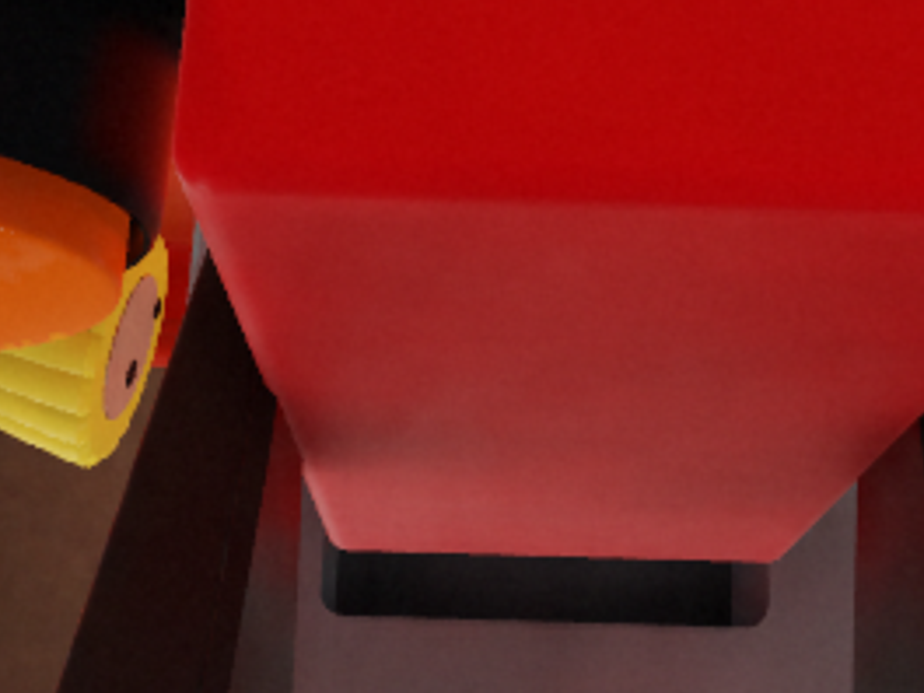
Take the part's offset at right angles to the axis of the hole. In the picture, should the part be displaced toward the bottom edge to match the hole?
Yes
